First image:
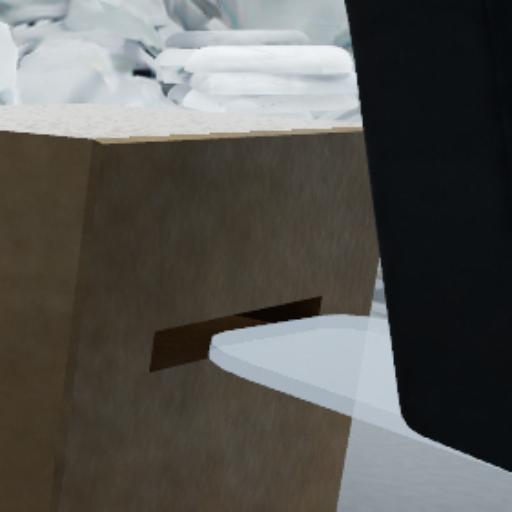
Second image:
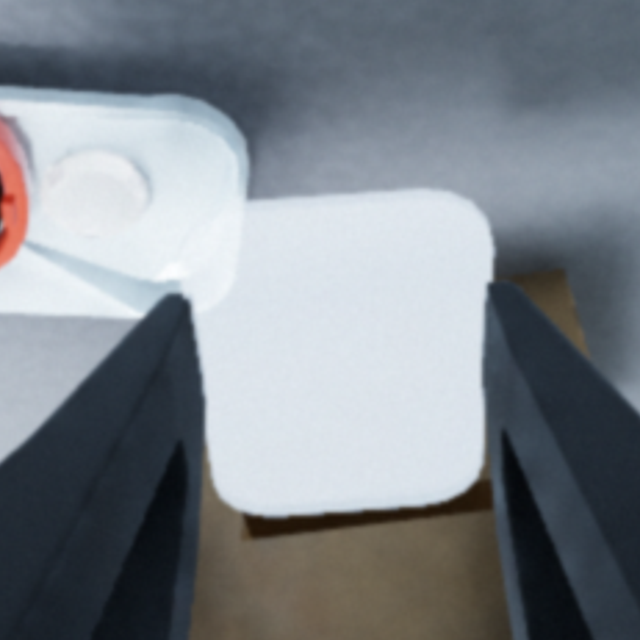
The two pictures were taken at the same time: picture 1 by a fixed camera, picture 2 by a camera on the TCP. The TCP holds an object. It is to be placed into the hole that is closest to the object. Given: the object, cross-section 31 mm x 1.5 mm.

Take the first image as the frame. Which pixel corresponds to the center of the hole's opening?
[242, 331]
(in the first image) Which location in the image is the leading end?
[273, 330]
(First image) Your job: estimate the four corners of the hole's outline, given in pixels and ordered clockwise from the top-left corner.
[154, 331], [322, 295], [316, 331], [149, 372]
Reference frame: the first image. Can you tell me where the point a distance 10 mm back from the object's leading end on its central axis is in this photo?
[374, 362]
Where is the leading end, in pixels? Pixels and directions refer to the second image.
[350, 505]
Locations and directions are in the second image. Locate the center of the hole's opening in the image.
[378, 508]
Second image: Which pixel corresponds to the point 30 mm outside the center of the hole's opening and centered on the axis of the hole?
[347, 354]
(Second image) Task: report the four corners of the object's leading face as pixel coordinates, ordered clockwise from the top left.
[244, 508], [454, 492], [456, 502], [244, 519]
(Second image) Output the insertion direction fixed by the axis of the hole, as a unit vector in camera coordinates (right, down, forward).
[0.14, 0.75, 0.64]
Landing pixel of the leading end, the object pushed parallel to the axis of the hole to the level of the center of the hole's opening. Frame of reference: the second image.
[351, 512]
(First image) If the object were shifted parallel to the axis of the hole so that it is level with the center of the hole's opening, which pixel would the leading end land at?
[258, 327]
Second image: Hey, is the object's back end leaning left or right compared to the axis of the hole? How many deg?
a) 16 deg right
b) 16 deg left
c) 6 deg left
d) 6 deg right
d
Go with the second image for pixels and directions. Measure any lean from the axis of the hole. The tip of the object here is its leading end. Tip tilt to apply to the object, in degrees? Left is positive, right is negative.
-6°
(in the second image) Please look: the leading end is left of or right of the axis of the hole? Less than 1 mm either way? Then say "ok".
Left
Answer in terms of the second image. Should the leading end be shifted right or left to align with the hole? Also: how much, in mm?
3.3 mm right
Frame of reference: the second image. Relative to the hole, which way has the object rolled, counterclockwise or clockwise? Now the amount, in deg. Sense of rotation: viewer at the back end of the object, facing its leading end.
1 deg counterclockwise
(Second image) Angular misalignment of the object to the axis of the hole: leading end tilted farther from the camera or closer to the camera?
Closer
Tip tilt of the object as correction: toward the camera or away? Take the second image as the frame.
As correction, the tip should be tilted 5° away from the camera.
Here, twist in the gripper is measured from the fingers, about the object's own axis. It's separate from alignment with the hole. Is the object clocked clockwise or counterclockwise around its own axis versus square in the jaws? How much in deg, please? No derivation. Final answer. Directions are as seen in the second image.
3 deg counterclockwise
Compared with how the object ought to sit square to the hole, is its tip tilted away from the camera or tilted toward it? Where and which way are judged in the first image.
Away from the camera
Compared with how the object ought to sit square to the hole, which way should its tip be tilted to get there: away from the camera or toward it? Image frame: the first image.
Toward it
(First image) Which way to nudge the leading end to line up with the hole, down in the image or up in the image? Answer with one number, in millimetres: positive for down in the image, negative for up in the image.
+0.7
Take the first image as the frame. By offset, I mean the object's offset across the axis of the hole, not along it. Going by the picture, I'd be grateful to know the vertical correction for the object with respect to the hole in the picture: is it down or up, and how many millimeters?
Down, 0.7 mm
